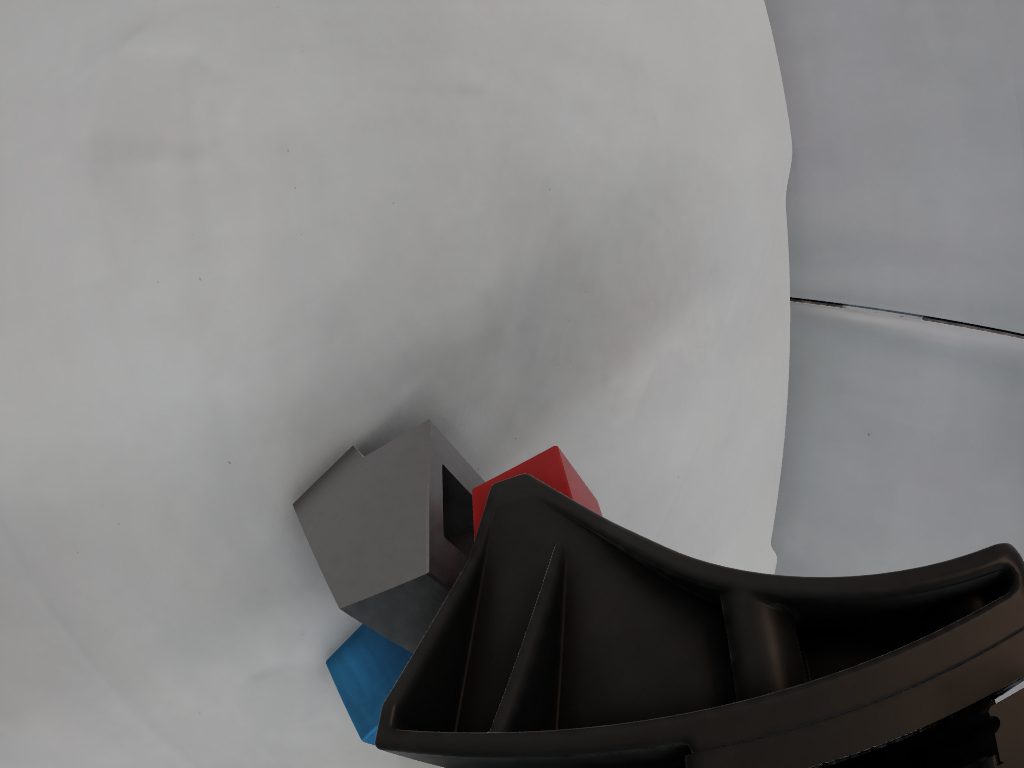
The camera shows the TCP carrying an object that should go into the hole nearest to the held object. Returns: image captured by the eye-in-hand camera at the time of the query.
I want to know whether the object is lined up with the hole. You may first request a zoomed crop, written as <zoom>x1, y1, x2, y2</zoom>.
<zoom>340, 380, 640, 680</zoom>
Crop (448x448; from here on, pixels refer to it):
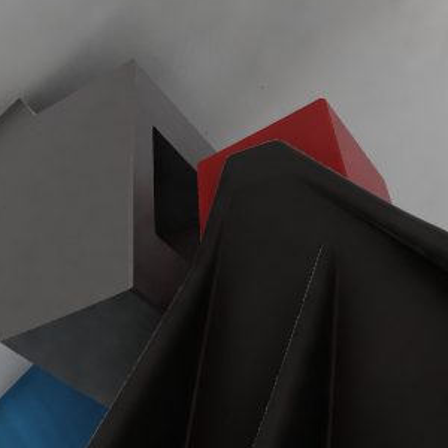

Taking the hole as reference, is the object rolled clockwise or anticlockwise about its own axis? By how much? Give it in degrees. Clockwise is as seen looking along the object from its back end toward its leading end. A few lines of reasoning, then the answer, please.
Across its leading end, its midline runs from [233, 201] to [244, 309]
Matched to the hole, that would run from [232, 200] to [246, 310]
So it's rolled about 2° clockwise
=> 2° clockwise

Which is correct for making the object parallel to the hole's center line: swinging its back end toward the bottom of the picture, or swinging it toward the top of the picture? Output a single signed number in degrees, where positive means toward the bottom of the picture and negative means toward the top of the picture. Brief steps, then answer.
Leading end at [238, 252]
20 mm back along its center line: [326, 209]
If it were straight, that would be at [327, 210]
The difference has a component of 0.5 px toward the top of the picture
At about 5.13 px/mm, that's 0.5 / 5.13 = 0.1 mm
Its back end leans asin(0.1 / 20) = 0° that way
=> 0

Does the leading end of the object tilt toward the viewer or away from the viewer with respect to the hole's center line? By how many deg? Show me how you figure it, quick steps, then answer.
If it were straight, the object would be seen about 70° from end-on
It's seen about 68° from end-on
Its back end leans 70 - 68 = 2° toward the viewer, so its leading end points away from the viewer
=> 2° away
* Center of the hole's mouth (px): [196, 217]
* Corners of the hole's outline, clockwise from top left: [152, 124], [227, 203], [242, 309], [154, 234]
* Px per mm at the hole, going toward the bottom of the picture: 4.9
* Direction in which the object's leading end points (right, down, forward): [-0.85, 0.50, 0.19]
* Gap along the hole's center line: 4.4 mm
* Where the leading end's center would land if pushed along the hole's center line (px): [220, 260]
